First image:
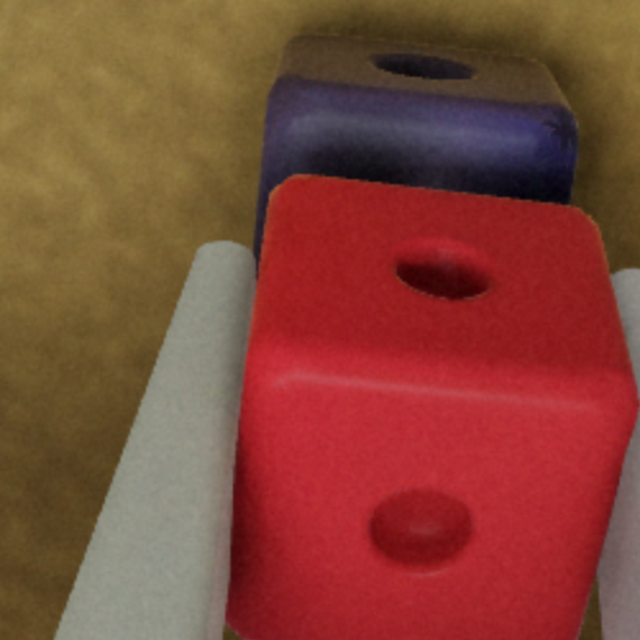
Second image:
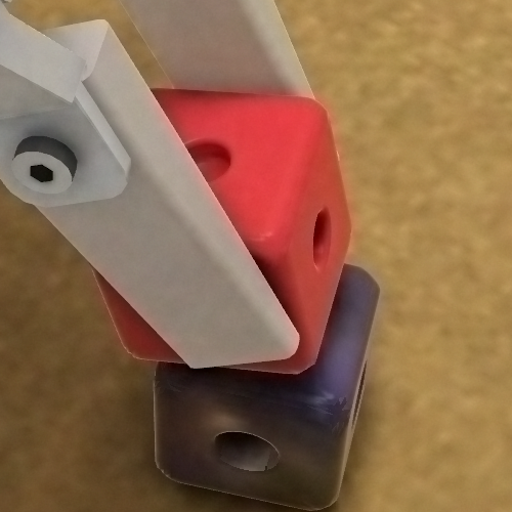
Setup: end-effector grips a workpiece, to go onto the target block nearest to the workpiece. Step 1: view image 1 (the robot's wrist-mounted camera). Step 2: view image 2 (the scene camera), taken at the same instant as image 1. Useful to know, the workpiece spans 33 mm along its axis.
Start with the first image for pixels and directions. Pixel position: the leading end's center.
(415, 316)
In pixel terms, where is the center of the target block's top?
(408, 252)
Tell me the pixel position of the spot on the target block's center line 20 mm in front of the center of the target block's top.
(413, 319)
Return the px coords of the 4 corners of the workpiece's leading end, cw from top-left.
(276, 163), (597, 201), (538, 453), (247, 423)
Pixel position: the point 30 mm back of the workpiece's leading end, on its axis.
(420, 507)
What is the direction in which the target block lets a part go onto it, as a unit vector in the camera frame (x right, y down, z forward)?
[-0.02, -0.28, 0.96]
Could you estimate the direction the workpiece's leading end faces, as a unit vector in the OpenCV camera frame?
[-0.01, -0.48, 0.88]
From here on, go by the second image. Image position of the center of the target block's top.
(271, 318)
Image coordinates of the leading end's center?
(243, 295)
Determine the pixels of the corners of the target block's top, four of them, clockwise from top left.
(201, 229), (381, 266), (344, 414), (153, 374)
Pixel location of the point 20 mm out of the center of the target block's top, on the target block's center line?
(275, 245)
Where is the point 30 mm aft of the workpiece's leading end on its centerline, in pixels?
(206, 175)
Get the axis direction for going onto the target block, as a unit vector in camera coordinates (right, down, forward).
[-0.09, 0.57, 0.82]
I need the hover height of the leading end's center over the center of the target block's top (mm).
6.4 mm
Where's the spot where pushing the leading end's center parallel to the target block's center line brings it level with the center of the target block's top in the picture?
(242, 318)
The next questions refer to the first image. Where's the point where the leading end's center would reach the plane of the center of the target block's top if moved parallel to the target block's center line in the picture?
(413, 295)
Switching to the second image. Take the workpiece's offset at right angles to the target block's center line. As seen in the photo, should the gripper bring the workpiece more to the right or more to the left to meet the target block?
It should bring it more to the right.
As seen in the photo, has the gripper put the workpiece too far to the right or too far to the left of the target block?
It has put it too far to the left.
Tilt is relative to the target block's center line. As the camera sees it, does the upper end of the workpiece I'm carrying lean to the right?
No
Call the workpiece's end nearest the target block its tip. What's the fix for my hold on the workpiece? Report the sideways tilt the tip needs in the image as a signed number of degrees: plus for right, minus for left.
-12°
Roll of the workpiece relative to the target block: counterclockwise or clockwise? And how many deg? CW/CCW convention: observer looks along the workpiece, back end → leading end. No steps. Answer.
clockwise, 1°
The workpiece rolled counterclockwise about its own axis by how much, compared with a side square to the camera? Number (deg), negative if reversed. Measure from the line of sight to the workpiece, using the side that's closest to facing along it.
-28
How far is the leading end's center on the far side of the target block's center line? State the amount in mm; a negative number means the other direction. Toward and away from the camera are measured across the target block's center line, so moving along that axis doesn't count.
-0.2
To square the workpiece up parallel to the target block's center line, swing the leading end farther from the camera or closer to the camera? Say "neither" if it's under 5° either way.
neither
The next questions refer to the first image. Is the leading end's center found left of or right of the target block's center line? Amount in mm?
right, 0.2 mm
